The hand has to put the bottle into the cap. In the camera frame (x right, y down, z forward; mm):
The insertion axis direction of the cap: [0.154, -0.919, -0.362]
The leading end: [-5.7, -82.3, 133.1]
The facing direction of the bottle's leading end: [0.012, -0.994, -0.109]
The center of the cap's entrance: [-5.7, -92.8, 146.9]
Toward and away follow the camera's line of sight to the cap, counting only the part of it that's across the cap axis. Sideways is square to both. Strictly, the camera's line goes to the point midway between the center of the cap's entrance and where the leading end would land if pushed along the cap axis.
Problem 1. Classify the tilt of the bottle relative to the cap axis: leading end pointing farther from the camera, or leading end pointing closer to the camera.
farther
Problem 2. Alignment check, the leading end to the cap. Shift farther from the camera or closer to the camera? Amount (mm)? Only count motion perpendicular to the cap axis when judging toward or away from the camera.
farther, 17 mm
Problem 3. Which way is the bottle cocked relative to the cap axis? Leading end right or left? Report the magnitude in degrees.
left, 7 deg
